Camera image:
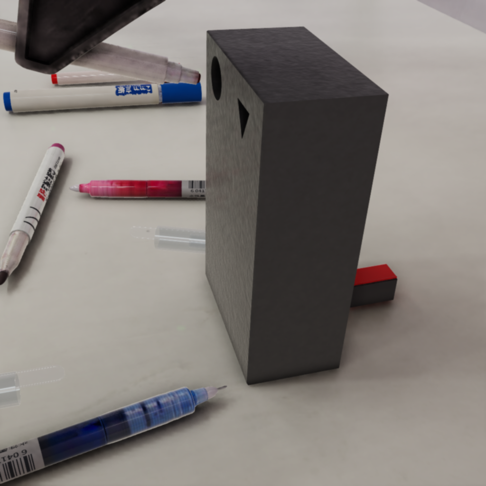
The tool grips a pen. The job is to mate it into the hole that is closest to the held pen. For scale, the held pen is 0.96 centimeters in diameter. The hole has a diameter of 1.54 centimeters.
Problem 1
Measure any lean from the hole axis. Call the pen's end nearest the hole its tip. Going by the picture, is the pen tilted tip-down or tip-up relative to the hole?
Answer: tip-down
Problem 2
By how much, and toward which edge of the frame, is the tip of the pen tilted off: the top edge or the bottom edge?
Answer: 15° toward the bottom edge
